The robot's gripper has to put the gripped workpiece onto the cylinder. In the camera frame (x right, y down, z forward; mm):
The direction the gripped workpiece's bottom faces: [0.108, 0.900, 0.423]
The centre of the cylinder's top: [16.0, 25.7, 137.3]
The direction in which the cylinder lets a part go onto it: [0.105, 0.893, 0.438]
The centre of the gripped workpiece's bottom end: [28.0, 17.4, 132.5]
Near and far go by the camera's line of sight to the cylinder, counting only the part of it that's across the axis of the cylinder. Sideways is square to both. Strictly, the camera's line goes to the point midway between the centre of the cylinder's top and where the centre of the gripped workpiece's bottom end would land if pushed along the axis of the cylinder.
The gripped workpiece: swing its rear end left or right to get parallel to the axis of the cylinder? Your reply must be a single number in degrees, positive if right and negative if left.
0
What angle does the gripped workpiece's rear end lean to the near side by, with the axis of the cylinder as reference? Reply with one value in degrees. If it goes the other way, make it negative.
-1
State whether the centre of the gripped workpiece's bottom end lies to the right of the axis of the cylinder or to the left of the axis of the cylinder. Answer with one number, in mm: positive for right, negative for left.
12.9
